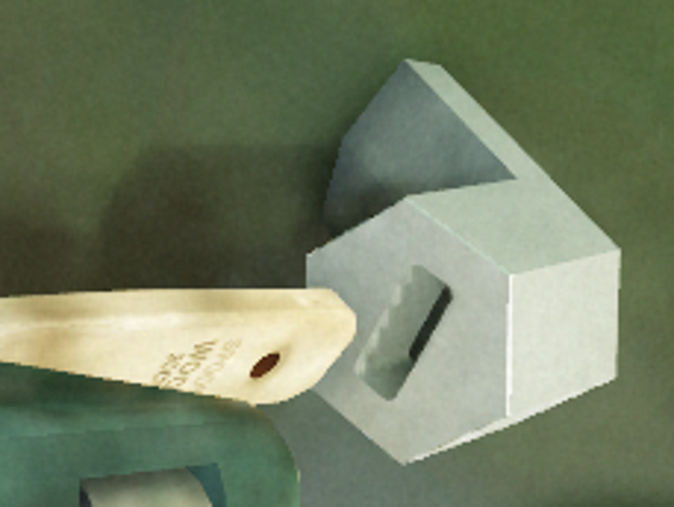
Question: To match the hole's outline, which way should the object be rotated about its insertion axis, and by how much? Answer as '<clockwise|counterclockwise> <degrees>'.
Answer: counterclockwise 8.3
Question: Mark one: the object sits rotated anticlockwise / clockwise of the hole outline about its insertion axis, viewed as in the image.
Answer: clockwise
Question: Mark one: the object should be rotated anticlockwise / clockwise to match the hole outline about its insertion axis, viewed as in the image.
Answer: anticlockwise
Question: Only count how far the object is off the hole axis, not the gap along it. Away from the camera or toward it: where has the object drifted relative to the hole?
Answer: Away from it
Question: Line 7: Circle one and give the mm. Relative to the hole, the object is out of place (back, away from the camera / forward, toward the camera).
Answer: Back, away from the camera, 13.4 mm
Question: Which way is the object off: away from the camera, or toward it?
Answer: away
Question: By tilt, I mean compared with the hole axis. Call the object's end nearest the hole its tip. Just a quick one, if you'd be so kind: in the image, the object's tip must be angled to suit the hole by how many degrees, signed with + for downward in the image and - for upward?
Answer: -6.0°
